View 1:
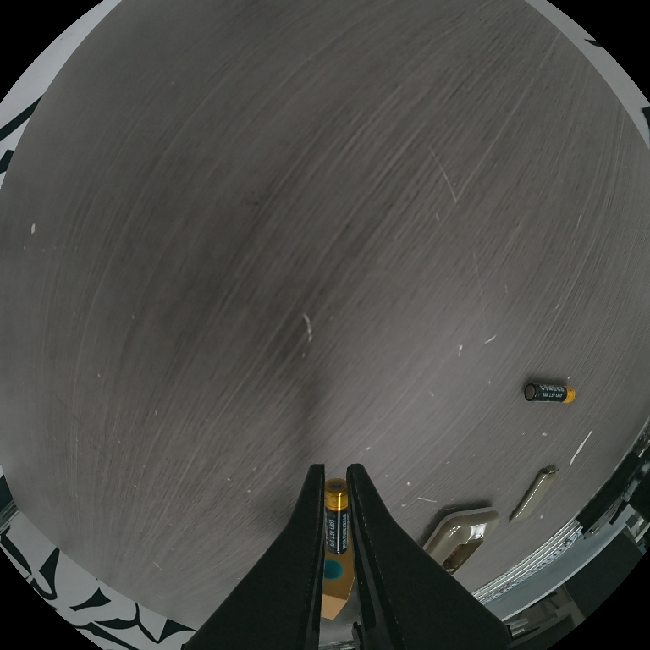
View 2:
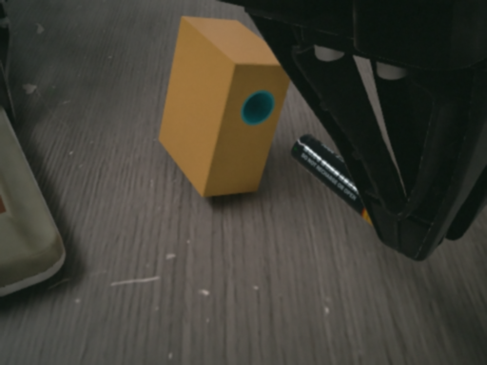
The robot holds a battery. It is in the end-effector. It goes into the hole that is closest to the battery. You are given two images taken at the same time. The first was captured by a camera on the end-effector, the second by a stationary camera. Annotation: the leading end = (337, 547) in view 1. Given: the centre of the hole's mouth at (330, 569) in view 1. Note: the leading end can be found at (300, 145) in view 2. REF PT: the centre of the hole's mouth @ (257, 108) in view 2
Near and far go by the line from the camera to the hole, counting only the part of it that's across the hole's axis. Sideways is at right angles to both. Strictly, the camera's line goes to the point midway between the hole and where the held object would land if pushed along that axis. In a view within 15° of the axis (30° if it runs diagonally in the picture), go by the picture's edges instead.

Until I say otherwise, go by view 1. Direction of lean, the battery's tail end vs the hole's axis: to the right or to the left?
Left
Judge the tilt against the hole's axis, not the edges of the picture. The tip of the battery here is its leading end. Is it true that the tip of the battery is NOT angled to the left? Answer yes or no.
yes
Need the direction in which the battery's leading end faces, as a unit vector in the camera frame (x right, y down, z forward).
[0.03, 0.99, 0.10]
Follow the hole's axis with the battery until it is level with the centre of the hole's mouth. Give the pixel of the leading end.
(328, 569)
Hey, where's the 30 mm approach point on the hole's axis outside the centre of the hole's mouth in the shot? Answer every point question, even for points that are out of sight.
(339, 545)
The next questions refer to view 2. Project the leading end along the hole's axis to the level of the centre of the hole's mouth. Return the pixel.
(259, 107)
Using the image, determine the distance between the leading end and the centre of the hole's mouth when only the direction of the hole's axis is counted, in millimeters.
27.5
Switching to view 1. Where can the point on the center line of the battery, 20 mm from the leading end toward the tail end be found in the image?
(336, 522)
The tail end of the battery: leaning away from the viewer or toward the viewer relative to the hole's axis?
Away
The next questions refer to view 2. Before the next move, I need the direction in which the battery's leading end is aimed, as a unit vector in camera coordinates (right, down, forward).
[-0.62, -0.58, 0.52]
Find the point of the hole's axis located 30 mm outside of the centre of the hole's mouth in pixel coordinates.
(302, 150)
